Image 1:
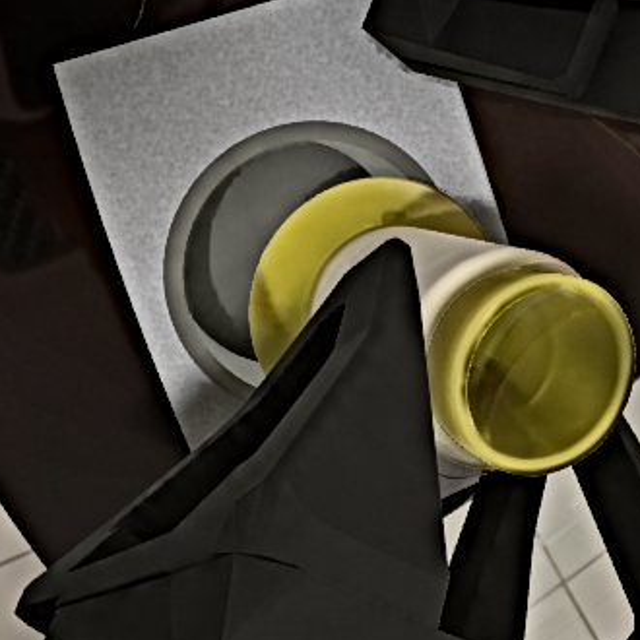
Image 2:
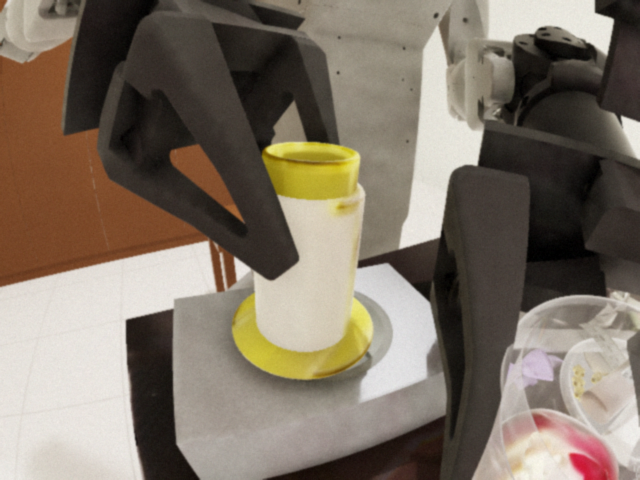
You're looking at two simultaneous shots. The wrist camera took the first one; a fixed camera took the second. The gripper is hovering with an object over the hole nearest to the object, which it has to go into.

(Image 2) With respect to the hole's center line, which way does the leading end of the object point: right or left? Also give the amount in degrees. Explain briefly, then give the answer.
Leading end at (302, 324)
50 mm back along its center line: (310, 209)
If it were straight, that would be at (302, 207)
The difference has a component of 8.0 px right
At about 3.06 px/mm, that's 8.0 / 3.06 = 2.6 mm
Its back end leans asin(2.6 / 50) = 3° that way, so its leading end points left
Answer: Left, 3 deg

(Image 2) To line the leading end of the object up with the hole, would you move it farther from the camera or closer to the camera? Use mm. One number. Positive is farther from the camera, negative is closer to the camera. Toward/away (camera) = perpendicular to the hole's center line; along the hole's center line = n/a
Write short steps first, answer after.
Image 2: leading end at (302, 324), hole at (318, 324)
Image 1: leading end at (381, 308), hole at (317, 272)
Let g be the gap along the axis, d the offset away from image 2's camera, and s the offset to the right in image 2
s ≈ -6.9 mm
In image 2 it looks -0.1 mm out along the axis: 0.75 g + 0.66 d + 0.02 s = -0.1
In image 1 it looks 15.6 mm out along the axis: 0.29 g - 0.79 d - 0.53 s = 15.6
Solving: g = 10.1 mm, d = -11.4 mm
Answer: 11.4

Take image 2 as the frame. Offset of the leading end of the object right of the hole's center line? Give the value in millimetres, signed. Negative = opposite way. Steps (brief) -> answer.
Leading end at (302, 324), hole at (318, 324)
Gap along the axis ≈ 10.0 mm
Pushed straight in, it lands at (303, 342)
Its miss has a component of 15.7 px left
Scale that way ≈ 2.29 px/mm
Offset = 15.7 / 2.29 = 6.9 mm
Answer: -6.9

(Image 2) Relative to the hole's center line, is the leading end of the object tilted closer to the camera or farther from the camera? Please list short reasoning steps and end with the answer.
If it were straight, the object would be seen about 49° from end-on
It's seen about 47° from end-on
Its back end leans 49 - 47 = 2° closer to the camera, so its leading end points farther from the camera
Answer: Farther
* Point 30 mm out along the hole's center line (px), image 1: (356, 297)
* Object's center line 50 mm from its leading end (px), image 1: (488, 350)
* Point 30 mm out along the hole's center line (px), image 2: (320, 268)
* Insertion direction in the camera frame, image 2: [-0.02, 0.90, 0.44]
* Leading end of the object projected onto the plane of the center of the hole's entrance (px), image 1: (367, 300)

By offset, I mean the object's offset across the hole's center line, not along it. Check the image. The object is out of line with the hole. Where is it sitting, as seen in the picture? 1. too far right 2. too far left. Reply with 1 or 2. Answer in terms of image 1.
1

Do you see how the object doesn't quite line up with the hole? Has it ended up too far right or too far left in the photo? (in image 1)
It's ended up too far right.

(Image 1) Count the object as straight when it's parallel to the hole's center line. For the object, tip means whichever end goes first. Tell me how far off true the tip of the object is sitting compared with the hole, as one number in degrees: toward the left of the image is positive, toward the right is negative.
2°

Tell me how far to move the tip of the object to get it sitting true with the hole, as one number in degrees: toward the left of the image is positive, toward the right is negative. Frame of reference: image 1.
-2°

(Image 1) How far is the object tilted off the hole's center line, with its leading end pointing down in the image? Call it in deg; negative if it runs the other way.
3

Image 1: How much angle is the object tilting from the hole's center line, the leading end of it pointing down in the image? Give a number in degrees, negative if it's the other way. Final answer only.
3
